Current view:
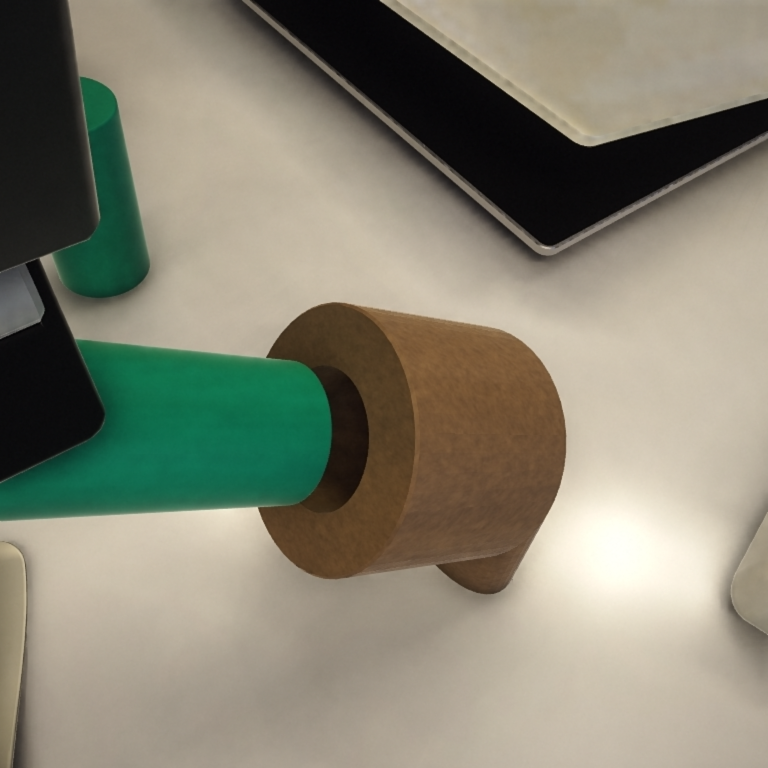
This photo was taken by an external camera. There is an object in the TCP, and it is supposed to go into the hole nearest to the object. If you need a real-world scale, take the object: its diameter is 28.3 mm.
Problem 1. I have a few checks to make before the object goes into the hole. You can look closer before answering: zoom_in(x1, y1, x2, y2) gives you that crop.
zoom_in(20, 260, 480, 720)
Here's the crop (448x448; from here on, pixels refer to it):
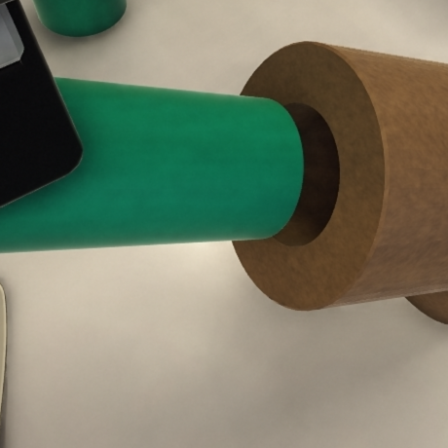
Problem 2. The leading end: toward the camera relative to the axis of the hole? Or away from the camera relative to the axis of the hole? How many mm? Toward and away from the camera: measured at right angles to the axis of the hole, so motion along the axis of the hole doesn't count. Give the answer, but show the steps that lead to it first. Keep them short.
Leading end at x=261, y=168, hole at x=292, y=174
Gap along the axis ≈ 5.6 mm
Pushed straight in, it lands at x=283, y=168
Its miss has a component of 9.1 px away from the camera
Scale that way ≈ 2.96 px/mm
Offset = 9.1 / 2.96 = 3.1 mm
Answer: 3.1 mm away
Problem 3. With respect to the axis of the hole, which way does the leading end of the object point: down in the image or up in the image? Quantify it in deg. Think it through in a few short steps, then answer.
Leading end at x=261, y=168
30 mm back along its center line: x=119, y=164
If it were straight, that would be at x=119, y=165
The difference has a component of 0.8 px up in the image
At about 5.75 px/mm, that's 0.8 / 5.75 = 0.1 mm
Its tail end leans asin(0.1 / 30) = 0° that way
Answer: 0°
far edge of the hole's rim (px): x=251, y=173
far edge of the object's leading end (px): x=222, y=167
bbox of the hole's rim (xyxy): [251, 102, 339, 246]
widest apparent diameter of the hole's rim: 144 px
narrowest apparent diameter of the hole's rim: 88 px
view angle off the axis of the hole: 52°
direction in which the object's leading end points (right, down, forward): [0.74, 0.06, 0.67]
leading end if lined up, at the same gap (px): x=270, y=173
